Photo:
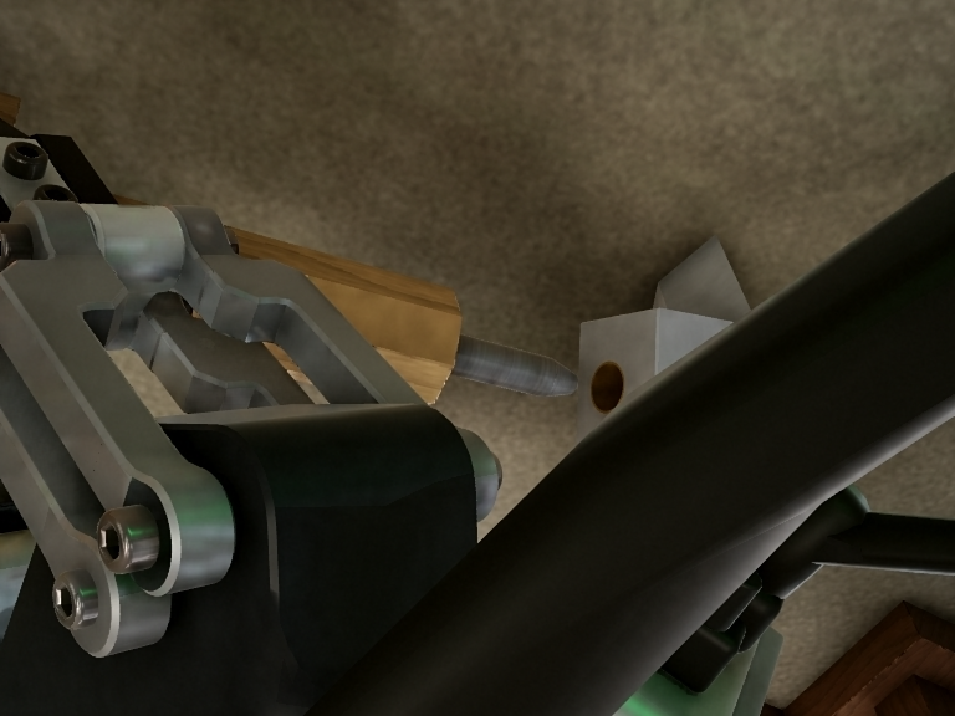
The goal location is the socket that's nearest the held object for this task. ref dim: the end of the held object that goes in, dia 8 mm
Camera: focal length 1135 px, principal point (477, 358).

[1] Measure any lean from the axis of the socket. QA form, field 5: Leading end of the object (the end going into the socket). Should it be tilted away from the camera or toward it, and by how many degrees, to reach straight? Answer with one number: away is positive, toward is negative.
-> 9°
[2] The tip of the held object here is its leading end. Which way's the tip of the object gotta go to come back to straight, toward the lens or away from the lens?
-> Away
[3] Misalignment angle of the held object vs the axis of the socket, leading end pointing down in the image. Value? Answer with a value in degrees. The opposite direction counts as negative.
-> 6
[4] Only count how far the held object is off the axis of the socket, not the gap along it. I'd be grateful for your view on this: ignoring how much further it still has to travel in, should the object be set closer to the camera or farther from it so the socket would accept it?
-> farther
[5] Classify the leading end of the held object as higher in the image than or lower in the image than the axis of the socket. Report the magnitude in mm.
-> 0 mm
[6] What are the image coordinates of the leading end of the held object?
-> (573, 384)
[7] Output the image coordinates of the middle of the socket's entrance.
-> (607, 387)
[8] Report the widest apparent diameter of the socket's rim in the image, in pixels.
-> 48
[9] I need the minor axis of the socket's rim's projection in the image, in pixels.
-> 30
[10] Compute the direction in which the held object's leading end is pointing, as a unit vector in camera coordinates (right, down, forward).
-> [0.89, 0.23, 0.39]
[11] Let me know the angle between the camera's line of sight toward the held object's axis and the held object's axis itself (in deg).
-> 62
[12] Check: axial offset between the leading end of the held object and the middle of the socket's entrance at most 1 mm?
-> No
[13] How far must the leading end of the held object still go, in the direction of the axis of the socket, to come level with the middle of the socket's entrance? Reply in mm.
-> 13 mm
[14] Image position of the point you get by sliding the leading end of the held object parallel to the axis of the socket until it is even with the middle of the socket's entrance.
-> (624, 391)
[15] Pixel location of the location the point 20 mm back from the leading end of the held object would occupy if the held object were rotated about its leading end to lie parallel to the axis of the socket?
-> (490, 372)
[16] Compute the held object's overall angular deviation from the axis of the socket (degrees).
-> 11
